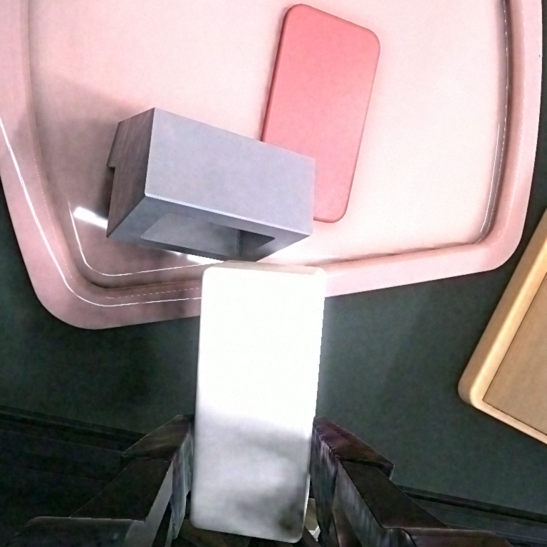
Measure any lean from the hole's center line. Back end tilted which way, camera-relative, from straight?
Away from the camera.

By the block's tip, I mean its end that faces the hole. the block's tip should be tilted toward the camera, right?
no

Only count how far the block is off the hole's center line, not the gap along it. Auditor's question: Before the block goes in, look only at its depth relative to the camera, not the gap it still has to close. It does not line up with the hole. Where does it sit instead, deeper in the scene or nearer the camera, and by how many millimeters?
Nearer the camera, 3.8 mm

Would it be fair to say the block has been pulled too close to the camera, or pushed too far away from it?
pulled

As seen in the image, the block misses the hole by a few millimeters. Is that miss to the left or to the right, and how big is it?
To the right, 17.8 mm

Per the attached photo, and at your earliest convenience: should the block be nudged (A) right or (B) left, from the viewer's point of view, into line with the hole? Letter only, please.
B
